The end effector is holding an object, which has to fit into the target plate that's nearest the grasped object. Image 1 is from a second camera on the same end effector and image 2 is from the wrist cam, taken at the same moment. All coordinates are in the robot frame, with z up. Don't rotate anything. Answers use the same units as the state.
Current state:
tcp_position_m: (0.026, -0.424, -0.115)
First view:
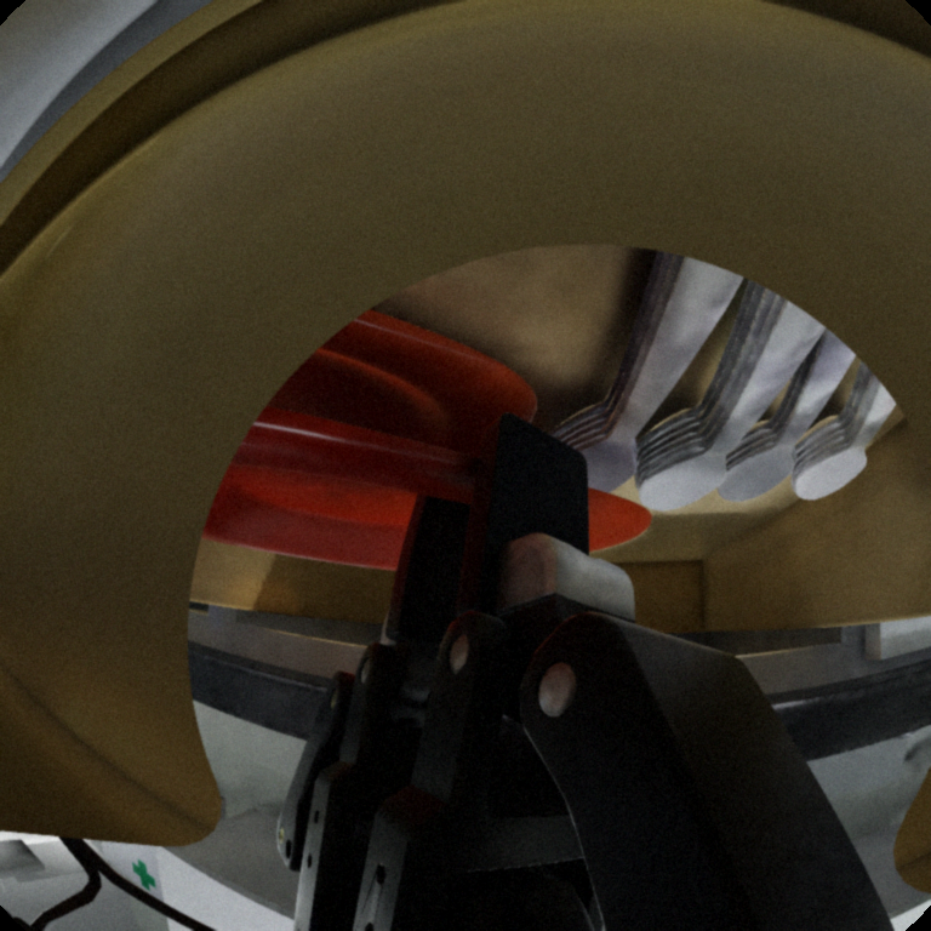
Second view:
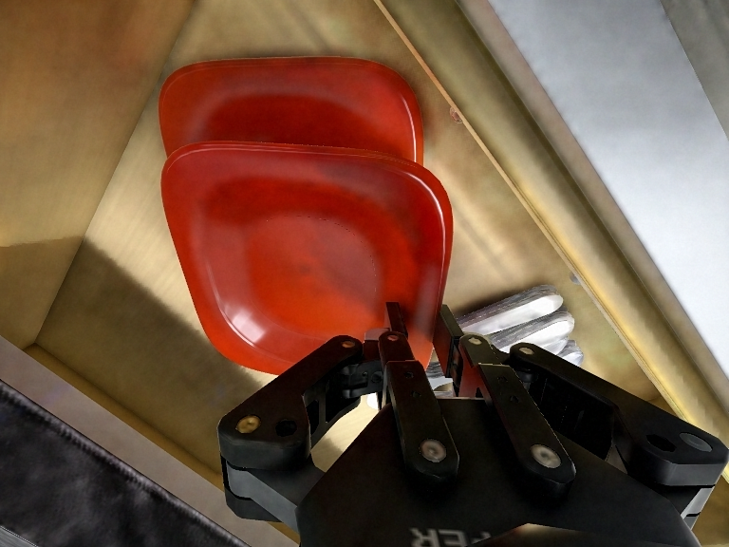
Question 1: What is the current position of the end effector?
(0.026, -0.424, -0.115)
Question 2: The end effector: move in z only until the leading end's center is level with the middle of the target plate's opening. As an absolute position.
(0.026, -0.424, -0.137)
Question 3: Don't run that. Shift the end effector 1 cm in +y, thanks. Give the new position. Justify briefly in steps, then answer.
Now at (0.026, -0.424, -0.115)
Move by (0.000, 0.010, 0.000)
x: 0.026 + 0.000 = 0.026
y: -0.424 + 0.010 = -0.414
z: -0.115 + 0.000 = -0.115
So: (0.026, -0.414, -0.115)
